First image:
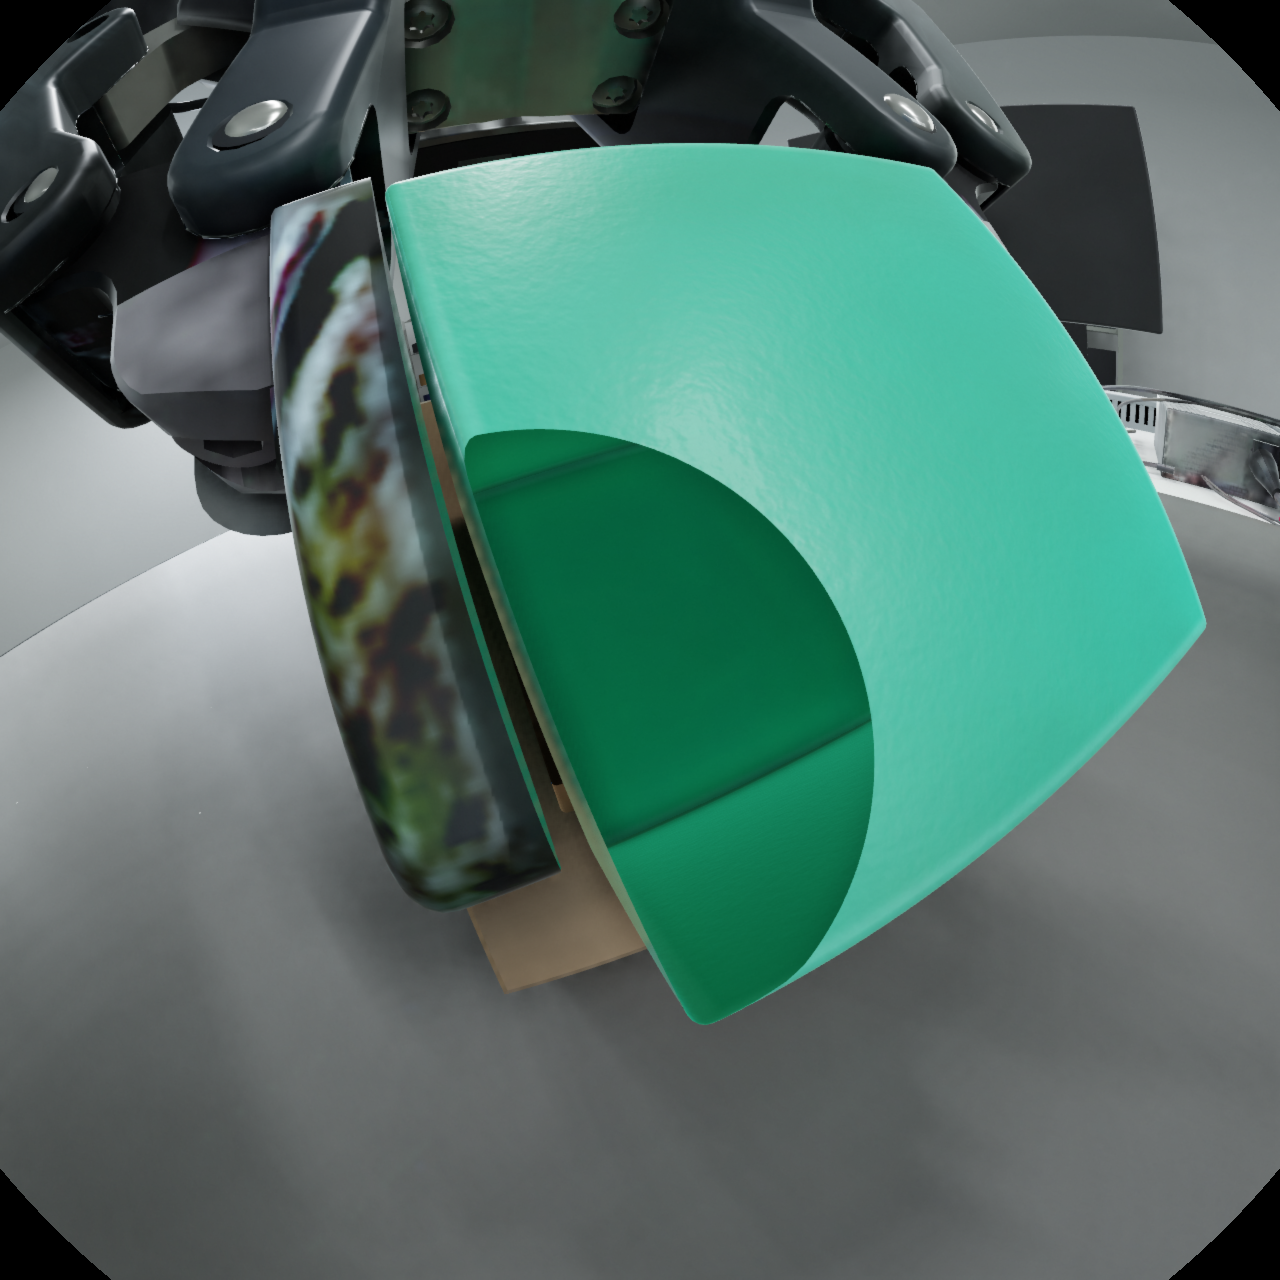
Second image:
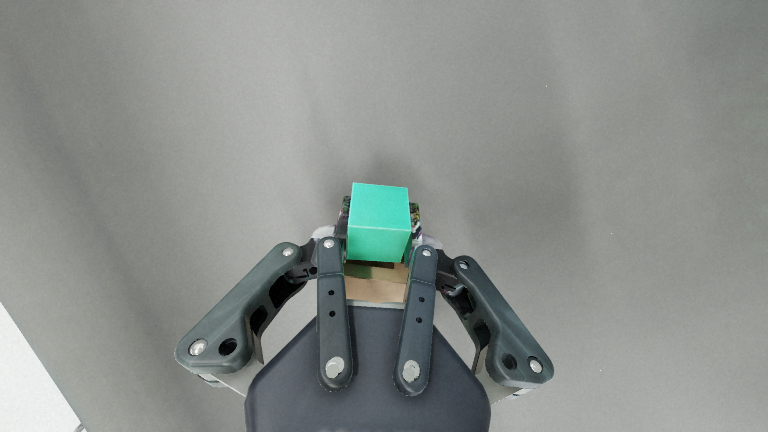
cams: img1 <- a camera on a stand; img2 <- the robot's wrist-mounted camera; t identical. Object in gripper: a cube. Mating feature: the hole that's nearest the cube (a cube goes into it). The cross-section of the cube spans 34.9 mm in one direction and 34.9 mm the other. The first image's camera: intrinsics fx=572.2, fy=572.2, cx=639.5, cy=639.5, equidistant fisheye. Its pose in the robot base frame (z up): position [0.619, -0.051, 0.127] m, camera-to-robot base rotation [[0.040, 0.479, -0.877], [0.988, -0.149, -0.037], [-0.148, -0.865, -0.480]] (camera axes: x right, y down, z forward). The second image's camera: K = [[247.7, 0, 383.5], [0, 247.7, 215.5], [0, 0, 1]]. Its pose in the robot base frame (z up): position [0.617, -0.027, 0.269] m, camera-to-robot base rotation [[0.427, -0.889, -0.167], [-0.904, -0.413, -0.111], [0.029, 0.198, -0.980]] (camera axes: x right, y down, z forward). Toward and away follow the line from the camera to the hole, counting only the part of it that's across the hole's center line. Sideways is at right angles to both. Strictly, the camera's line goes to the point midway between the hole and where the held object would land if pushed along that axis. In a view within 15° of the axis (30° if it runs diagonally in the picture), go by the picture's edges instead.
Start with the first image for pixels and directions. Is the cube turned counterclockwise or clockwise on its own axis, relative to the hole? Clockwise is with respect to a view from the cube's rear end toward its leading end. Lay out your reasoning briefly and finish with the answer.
Across its leading end, its midline runs from [624, 447] to [766, 774]
Matched to the hole, that would run from [635, 444] to [756, 779]
So it's rolled about 4° counterclockwise
So: Counterclockwise
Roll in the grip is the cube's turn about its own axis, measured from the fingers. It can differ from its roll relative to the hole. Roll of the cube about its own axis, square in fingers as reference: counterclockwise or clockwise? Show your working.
Across its leading end, its midline runs from [624, 447] to [766, 774]
Square in the fingers, that would run from [629, 446] to [762, 776]
So it's rolled about 2° counterclockwise
So: Counterclockwise
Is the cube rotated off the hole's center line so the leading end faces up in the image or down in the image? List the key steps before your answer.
Leading end at [694, 602]
20 mm back along its center line: [776, 517]
If it were straight, that would be at [789, 551]
The difference has a component of 36.7 px up in the image
At about 16.21 px/mm, that's 36.7 / 16.21 = 2.3 mm
Its rear end leans asin(2.3 / 20) = 7° that way, so its leading end points down in the image
So: Down
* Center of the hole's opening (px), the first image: [677, 588]
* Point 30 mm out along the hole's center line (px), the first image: [825, 489]
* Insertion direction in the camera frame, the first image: [-0.20, 0.09, 0.97]
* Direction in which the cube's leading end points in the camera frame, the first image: [-0.17, 0.21, 0.96]
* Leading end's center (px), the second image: [374, 239]
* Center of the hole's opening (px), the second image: [373, 245]
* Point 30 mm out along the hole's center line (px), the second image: [378, 214]
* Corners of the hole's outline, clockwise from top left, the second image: [351, 224], [398, 230], [398, 269], [343, 263]
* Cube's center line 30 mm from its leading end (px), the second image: [379, 210]
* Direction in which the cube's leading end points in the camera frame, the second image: [-0.13, 0.64, 0.75]
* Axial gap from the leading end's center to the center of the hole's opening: 4.3 mm
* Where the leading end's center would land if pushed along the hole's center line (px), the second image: [373, 243]
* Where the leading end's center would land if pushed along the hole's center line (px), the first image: [682, 609]
